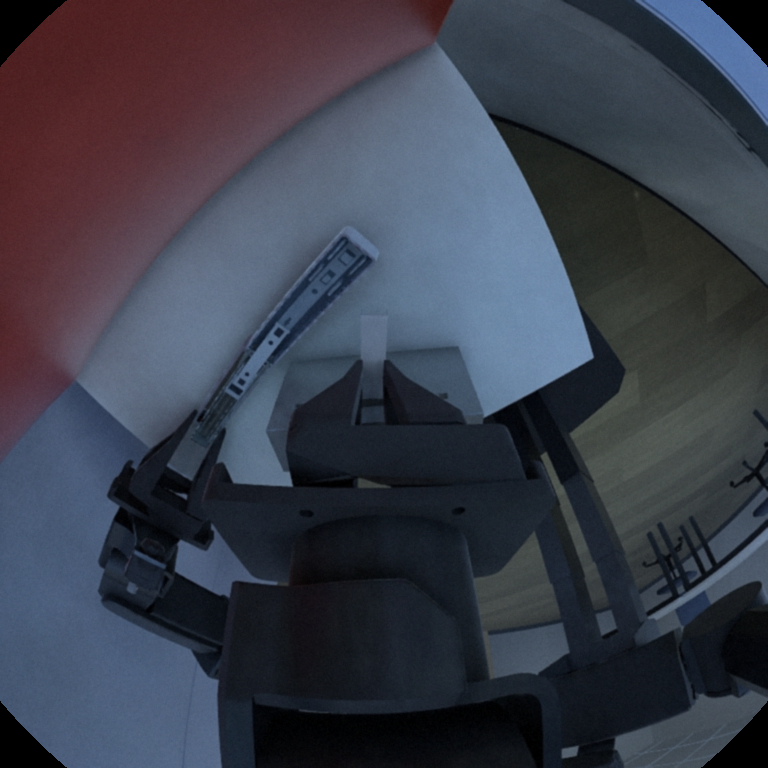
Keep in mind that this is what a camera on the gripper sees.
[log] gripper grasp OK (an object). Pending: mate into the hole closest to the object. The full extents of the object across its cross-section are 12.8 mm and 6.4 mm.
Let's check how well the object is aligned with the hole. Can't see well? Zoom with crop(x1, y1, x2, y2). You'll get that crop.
crop(290, 310, 420, 440)
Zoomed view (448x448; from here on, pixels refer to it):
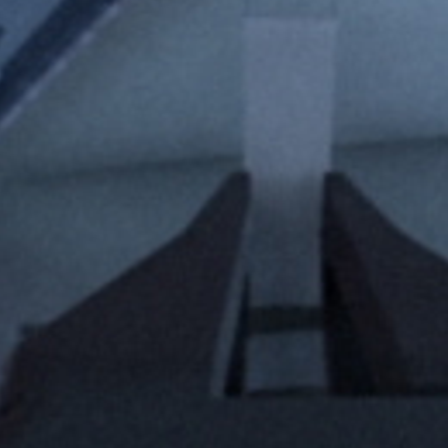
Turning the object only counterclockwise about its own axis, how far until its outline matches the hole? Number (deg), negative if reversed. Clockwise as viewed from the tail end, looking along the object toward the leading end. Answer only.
0
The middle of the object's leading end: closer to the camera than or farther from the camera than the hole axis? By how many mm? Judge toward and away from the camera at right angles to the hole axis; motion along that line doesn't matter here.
2 mm farther
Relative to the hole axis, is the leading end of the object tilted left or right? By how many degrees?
7° left
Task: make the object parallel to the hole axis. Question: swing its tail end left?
Yes
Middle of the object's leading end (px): [284, 292]
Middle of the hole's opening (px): [287, 318]
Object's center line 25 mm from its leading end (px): [286, 163]
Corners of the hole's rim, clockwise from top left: [246, 307], [329, 300], [330, 329], [245, 336]
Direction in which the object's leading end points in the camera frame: [-0.04, 0.80, 0.59]
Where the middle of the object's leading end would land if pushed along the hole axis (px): [286, 311]
